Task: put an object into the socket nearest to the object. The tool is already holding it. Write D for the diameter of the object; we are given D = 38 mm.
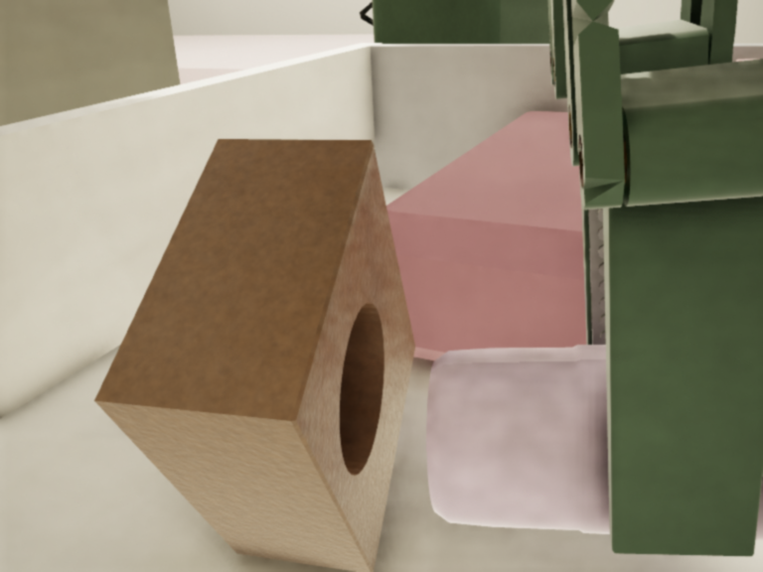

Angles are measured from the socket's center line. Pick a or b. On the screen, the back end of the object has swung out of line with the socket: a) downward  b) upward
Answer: b
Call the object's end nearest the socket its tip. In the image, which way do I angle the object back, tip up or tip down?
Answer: Tip up
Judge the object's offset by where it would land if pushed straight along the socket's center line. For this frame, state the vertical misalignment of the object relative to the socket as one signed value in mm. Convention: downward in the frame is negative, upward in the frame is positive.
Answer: -8.7 mm
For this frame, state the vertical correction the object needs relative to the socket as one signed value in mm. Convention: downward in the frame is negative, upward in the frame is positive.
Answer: +8.7 mm
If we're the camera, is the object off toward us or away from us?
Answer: toward us
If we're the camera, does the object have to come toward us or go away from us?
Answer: away from us
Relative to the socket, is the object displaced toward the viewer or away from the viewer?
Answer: Toward the viewer
